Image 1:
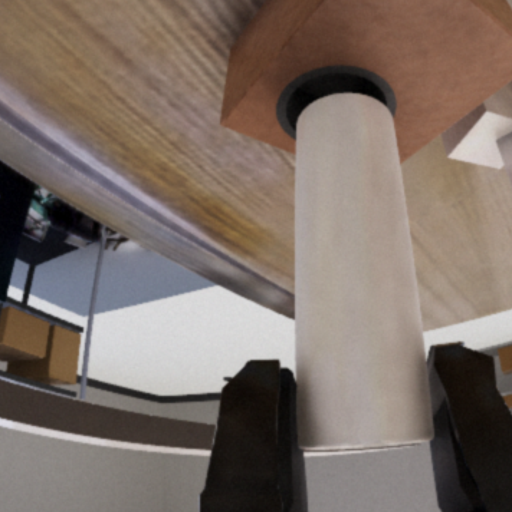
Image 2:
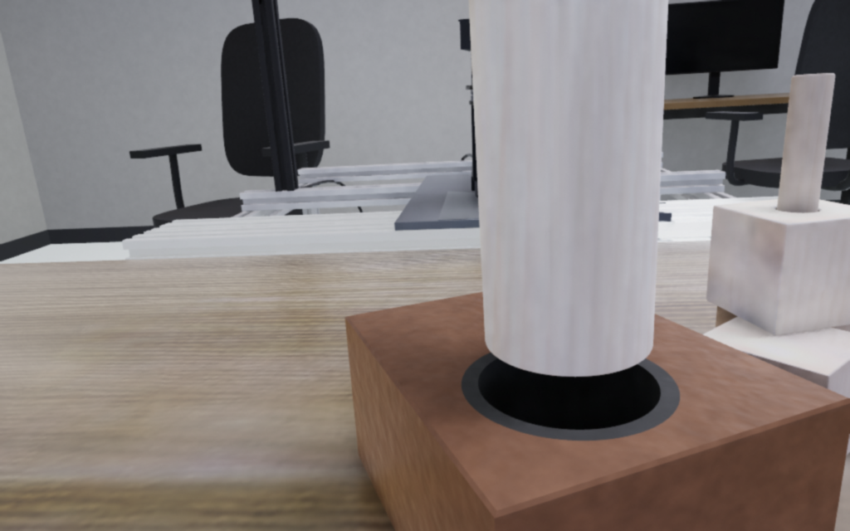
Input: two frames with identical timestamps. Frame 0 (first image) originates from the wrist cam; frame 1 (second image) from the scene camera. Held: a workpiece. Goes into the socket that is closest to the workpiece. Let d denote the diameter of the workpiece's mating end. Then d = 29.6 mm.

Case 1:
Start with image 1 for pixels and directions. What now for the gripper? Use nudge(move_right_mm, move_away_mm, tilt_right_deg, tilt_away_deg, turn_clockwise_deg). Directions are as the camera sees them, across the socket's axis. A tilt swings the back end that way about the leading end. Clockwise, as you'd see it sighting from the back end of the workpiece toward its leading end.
nudge(-2.1, 0.6, 2, 0, 0)
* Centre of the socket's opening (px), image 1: [336, 111]
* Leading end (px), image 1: [345, 127]
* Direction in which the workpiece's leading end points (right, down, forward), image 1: [-0.06, -0.82, 0.57]
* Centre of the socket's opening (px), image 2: [566, 382]
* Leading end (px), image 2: [566, 338]
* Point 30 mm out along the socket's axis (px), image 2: [567, 221]
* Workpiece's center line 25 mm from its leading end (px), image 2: [566, 204]
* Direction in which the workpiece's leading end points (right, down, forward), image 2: [0.07, 0.95, 0.30]
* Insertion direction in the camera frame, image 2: [0.06, 0.96, 0.27]
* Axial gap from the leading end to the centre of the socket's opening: 8 mm
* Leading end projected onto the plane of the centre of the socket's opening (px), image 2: [565, 376]
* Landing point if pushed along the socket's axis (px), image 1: [343, 109]
